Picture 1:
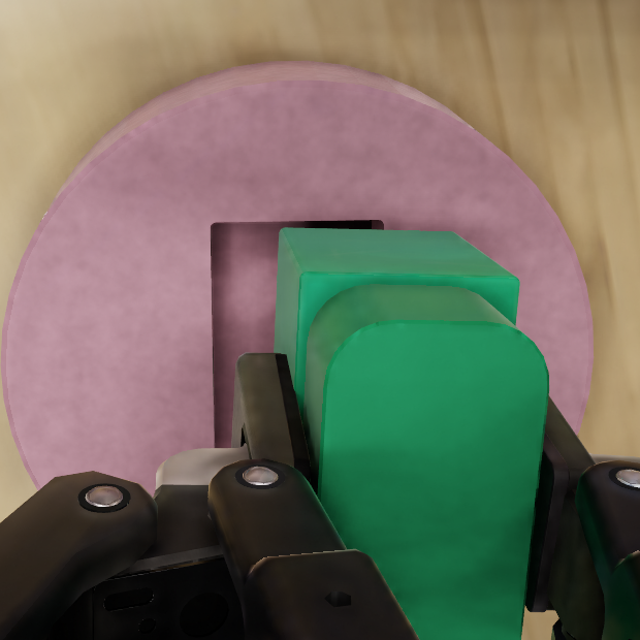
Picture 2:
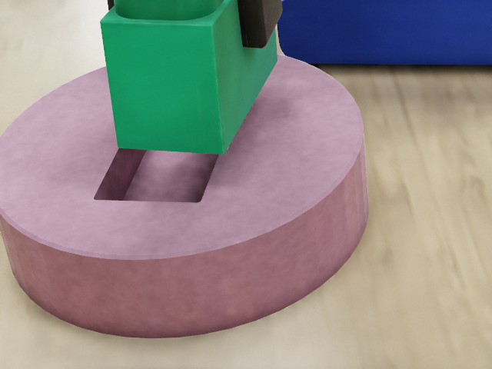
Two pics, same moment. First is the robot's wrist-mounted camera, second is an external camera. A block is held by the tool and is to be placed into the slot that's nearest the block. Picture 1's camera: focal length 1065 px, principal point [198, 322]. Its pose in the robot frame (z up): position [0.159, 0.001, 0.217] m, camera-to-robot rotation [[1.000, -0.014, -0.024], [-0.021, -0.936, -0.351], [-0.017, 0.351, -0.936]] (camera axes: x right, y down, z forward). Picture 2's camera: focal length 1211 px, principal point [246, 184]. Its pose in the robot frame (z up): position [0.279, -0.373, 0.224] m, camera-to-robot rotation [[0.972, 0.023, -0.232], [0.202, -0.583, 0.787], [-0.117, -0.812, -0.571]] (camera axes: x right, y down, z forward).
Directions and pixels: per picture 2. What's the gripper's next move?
Tilt the block's tail end 3° left and 5° towards the camera, pivoting on its leading end. Roll it 3° counterclockwise, as seen from its tail end. Move the block 10.2 mm left and 2.1 mm away from the camera. Then guide it straight in.
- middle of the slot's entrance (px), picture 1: [295, 380]
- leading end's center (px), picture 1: [357, 400]
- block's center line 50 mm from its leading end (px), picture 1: [411, 519]
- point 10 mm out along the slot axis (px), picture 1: [298, 402]
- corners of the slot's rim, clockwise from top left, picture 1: [210, 222], [384, 219], [371, 522], [215, 524]
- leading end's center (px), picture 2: [202, 101]
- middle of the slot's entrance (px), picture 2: [173, 138]
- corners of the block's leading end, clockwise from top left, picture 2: [184, 56], [278, 60], [224, 154], [116, 148]
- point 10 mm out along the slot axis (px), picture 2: [168, 110]
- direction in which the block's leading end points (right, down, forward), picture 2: [0.07, 0.87, 0.49]
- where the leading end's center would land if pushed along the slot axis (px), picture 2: [208, 136]
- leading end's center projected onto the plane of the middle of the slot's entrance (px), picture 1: [349, 373]
